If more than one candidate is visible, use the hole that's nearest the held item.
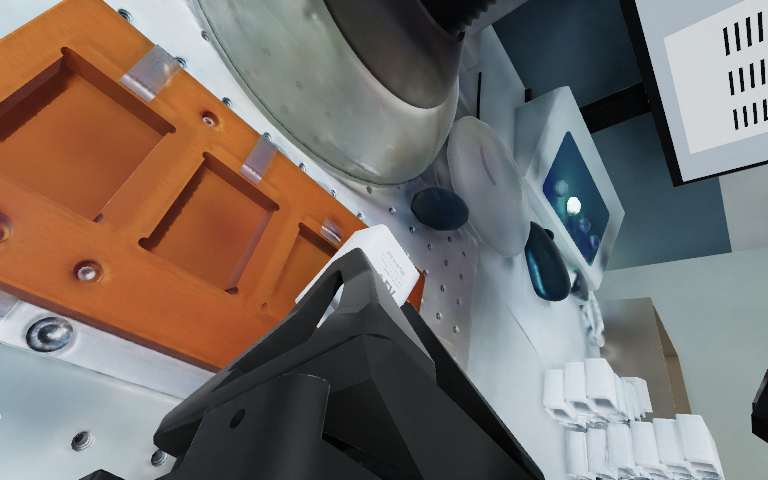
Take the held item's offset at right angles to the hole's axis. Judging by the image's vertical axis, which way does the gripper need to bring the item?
Up
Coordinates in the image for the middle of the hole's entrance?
(313, 282)
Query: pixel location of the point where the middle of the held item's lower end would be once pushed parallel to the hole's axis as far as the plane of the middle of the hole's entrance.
(326, 293)
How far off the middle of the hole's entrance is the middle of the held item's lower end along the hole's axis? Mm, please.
14.5 mm
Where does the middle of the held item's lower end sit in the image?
(347, 289)
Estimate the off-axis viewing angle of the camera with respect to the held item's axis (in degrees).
38 degrees
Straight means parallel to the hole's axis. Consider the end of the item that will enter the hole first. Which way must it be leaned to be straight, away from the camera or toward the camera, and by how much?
Toward the camera, 5°
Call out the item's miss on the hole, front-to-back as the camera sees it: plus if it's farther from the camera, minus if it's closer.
+6.7 mm
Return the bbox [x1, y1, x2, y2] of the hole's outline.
[259, 220, 354, 346]
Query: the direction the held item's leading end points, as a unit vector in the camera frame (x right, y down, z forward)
[-0.69, 0.16, 0.70]
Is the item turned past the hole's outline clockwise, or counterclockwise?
clockwise
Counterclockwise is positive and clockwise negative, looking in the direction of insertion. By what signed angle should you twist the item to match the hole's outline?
+18°
